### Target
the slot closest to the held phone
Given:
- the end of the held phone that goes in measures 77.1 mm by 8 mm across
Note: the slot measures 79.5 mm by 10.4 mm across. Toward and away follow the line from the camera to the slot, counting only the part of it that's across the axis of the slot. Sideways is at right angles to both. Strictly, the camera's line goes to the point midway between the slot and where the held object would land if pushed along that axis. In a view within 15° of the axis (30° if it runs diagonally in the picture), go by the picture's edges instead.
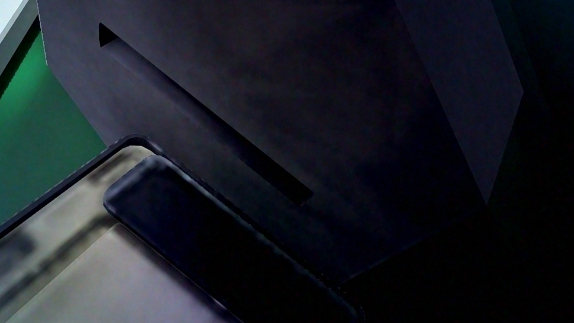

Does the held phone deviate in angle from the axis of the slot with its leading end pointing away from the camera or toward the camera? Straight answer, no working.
Away
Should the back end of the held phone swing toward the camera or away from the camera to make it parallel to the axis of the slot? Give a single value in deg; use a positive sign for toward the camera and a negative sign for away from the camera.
-6.6
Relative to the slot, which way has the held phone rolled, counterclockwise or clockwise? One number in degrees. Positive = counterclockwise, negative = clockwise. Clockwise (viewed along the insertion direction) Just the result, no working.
0.3
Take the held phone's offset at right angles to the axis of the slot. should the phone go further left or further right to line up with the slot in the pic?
further left
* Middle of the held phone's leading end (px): [246, 223]
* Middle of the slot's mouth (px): [201, 115]
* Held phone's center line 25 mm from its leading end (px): [187, 298]
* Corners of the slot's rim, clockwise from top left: [98, 20], [315, 193], [300, 208], [99, 46]
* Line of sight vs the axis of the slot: 56.7°
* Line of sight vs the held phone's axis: 56.5°
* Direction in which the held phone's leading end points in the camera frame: [0.48, -0.55, 0.69]
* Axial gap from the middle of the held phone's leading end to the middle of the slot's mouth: 17.3 mm
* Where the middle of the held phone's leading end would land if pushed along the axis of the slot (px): [280, 181]
